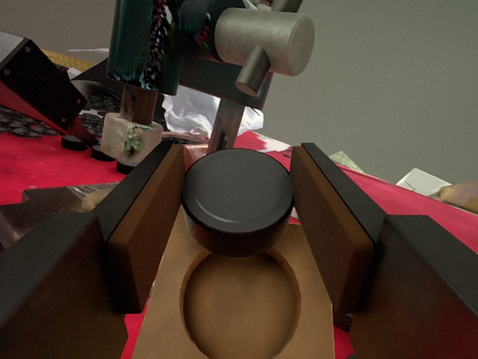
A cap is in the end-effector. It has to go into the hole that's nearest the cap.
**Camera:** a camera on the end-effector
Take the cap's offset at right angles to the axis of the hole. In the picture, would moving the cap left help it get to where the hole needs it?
No

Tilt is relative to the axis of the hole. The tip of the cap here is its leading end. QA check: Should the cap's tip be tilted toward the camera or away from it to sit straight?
The tip should be tilted 8° away from the camera.

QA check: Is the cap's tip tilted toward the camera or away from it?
The tip is tilted 8° toward the camera.

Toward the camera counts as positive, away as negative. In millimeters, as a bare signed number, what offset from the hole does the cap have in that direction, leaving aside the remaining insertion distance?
-23.6
